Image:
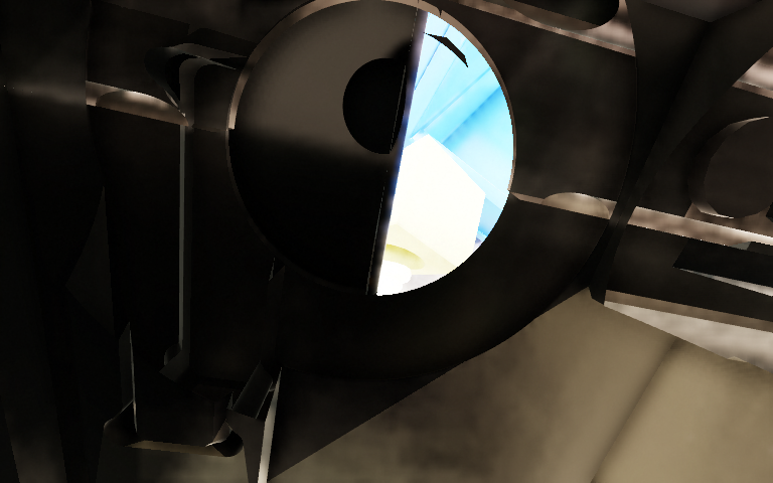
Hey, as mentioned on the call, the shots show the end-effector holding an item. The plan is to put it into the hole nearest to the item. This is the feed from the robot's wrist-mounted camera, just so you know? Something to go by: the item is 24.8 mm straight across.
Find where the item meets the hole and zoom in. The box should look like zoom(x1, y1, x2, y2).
zoom(330, 180, 460, 310)
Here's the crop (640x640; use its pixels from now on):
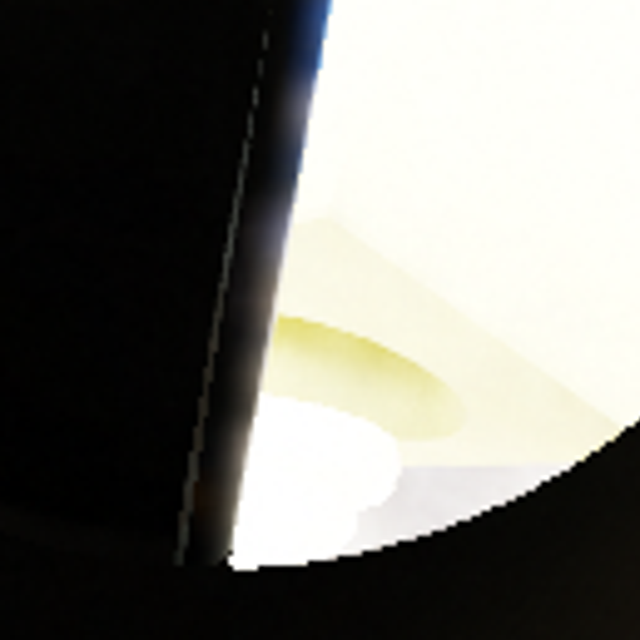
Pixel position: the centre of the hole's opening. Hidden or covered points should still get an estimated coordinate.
[327, 379]
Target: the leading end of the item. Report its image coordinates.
[270, 428]
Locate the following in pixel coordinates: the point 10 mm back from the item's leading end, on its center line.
[253, 534]
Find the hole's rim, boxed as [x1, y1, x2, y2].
[192, 310, 466, 440]
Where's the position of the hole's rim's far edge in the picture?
[311, 419]
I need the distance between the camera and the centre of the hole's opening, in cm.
12.4 cm
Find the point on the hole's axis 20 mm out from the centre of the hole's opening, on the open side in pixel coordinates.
[259, 579]
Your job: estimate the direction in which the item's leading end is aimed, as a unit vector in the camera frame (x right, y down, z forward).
[0.15, -0.93, 0.33]
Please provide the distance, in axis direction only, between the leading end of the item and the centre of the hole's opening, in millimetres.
6 mm
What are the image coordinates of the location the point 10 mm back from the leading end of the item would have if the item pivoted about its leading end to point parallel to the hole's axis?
[234, 528]
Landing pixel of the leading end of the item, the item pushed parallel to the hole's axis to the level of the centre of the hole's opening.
[291, 368]
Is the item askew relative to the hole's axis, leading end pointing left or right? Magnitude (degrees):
left, 10 degrees
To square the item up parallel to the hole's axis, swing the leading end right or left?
right
